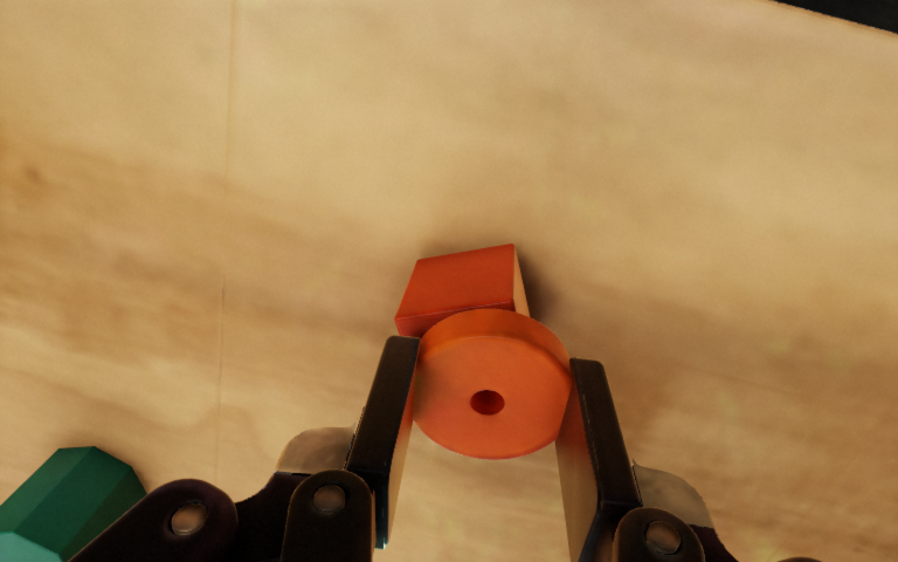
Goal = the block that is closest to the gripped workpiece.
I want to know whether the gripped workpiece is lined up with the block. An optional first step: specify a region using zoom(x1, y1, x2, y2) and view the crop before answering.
zoom(340, 190, 700, 550)
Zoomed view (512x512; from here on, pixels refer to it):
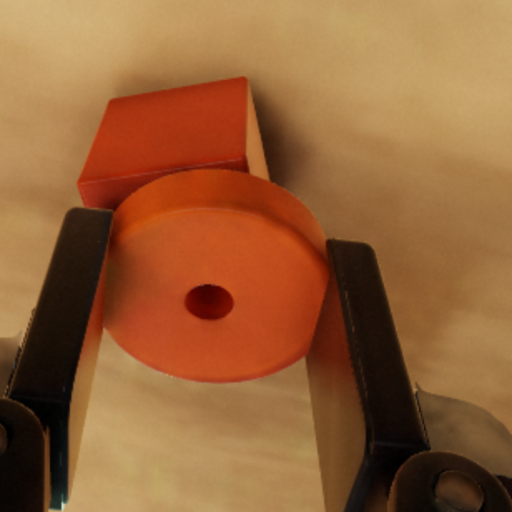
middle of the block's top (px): x=181, y=253
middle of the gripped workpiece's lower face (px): x=213, y=259
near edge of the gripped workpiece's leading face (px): x=224, y=166
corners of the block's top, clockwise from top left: x=72, y=183, x=246, y=154, x=283, y=319, x=125, y=338
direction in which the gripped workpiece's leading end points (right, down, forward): [0.09, -0.52, 0.85]
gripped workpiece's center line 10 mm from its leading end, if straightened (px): x=211, y=299
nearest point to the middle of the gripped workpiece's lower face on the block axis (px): x=180, y=260
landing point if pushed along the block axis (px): x=214, y=253
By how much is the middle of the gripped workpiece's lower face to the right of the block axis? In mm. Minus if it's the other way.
5
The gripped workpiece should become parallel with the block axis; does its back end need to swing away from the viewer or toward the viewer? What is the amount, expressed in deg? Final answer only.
toward, 4°
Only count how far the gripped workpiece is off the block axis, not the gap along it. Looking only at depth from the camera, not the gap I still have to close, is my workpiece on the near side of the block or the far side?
It's on the near side.
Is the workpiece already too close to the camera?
Yes
